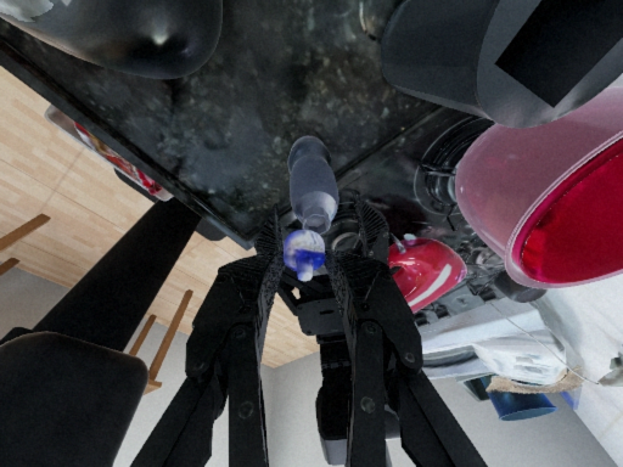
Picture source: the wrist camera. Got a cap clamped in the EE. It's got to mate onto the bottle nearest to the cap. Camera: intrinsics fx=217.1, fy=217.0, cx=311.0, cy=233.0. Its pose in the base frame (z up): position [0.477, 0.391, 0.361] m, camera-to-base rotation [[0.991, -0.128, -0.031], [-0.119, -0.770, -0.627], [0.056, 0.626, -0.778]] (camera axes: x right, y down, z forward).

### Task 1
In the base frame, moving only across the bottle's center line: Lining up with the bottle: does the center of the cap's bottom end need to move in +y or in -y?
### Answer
-y
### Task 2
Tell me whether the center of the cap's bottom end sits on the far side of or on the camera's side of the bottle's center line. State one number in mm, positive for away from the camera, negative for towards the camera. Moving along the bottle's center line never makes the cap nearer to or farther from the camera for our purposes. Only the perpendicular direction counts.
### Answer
-5.1
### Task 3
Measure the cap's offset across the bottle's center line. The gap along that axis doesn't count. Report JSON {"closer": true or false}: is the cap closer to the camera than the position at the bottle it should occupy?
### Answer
{"closer": true}
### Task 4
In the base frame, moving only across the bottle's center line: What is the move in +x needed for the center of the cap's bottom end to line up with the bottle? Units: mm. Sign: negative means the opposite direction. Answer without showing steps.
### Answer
10.7
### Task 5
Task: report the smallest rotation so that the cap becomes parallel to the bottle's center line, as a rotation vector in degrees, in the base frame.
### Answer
[1, 1, 0]
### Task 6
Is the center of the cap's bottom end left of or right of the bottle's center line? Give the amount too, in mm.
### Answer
11.0 mm left
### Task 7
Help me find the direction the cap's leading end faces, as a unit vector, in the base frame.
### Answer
[0.01, -0.02, -1.00]
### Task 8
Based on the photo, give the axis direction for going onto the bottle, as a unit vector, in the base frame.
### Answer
[0.00, 0.00, -1.00]
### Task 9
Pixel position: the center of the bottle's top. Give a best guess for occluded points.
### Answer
(316, 225)
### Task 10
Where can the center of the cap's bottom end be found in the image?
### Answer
(304, 244)
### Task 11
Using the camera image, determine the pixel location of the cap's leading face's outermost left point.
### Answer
(284, 246)
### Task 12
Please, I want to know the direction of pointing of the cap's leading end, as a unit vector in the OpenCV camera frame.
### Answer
[-0.04, -0.61, 0.79]
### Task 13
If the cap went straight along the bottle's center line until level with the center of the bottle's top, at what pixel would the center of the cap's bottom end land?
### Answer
(303, 221)
